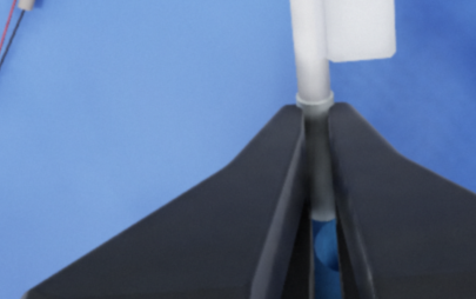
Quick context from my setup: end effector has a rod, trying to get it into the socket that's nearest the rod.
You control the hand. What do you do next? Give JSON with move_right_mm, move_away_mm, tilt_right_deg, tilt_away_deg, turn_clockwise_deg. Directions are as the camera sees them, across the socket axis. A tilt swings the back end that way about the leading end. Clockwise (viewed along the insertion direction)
{"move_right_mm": 3.8, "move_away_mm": -3.3, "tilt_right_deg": 0, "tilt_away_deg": -13, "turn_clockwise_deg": 0}

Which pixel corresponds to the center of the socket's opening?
(351, 243)

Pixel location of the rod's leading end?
(324, 212)

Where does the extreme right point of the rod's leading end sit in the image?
(341, 210)

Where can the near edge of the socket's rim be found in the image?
(354, 273)

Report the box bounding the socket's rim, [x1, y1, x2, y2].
[314, 214, 389, 273]

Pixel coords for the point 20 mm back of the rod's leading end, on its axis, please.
(315, 95)

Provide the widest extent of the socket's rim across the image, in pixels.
75

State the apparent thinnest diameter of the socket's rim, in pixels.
58

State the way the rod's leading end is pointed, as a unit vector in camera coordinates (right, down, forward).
[0.03, 0.85, 0.53]

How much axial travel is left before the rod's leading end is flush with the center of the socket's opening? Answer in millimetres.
4 mm

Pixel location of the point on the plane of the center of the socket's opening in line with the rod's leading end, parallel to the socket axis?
(325, 228)
